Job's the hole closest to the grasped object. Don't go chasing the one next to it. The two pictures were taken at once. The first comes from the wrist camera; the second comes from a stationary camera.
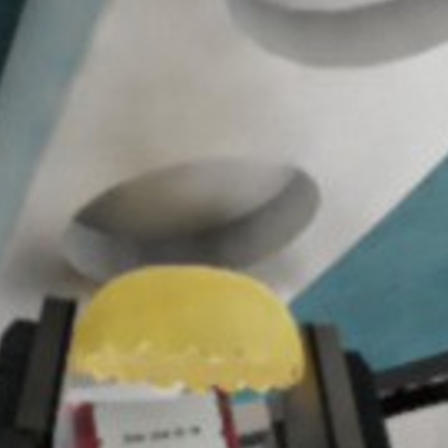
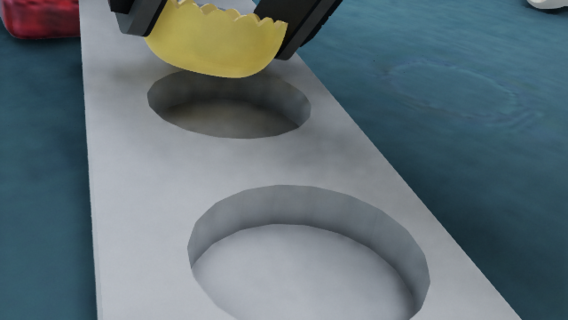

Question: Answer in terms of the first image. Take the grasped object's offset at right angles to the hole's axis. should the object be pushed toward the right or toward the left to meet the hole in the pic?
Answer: toward the right
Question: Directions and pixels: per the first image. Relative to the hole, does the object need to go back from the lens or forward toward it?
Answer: Forward toward the lens, 16.4 mm.
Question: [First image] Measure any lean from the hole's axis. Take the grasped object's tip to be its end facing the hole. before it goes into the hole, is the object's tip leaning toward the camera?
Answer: yes
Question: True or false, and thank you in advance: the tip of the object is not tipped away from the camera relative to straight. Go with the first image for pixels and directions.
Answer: True
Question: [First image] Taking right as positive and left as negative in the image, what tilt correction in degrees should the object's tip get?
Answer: -15°
